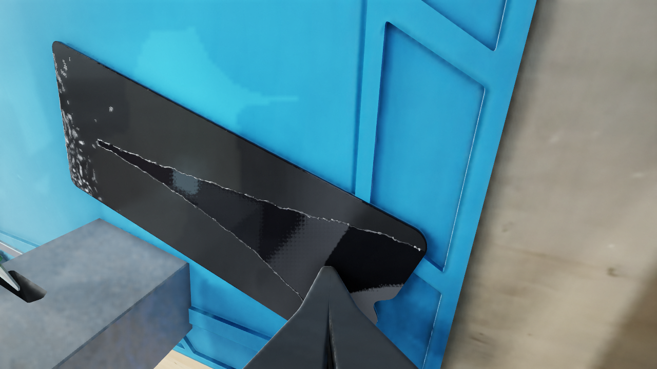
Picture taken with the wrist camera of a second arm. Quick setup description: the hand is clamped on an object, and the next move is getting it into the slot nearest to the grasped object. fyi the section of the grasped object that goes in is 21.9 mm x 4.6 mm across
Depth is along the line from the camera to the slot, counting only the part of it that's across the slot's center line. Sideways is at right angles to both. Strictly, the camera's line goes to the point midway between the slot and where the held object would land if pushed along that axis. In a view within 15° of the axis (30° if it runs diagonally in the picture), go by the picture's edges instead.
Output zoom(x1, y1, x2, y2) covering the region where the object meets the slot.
zoom(0, 230, 100, 330)
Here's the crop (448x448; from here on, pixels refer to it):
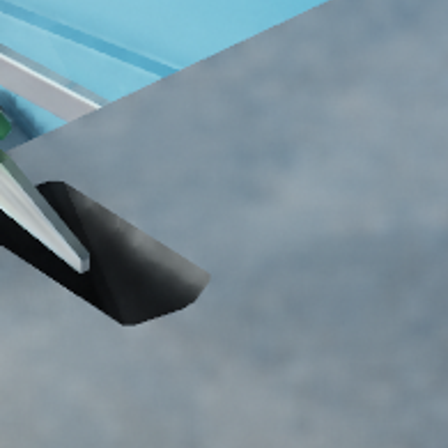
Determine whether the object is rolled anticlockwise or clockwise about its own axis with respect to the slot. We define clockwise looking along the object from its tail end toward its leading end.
clockwise
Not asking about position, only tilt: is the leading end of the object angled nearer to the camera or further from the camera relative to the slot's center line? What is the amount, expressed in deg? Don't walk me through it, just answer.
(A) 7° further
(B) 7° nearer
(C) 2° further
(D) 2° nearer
C
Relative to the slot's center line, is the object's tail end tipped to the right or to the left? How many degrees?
left, 9°
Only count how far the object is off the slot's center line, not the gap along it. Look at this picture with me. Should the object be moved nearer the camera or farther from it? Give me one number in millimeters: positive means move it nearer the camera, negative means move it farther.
-0.8 mm
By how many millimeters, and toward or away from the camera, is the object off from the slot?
0.8 mm toward the camera.
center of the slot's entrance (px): [94, 251]
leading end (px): [43, 238]
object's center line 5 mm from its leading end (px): [12, 203]
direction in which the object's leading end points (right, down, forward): [-0.11, 0.79, 0.60]
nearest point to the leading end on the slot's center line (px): [80, 218]
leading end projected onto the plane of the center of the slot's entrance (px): [58, 272]
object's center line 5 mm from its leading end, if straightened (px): [24, 197]
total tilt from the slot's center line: 9°
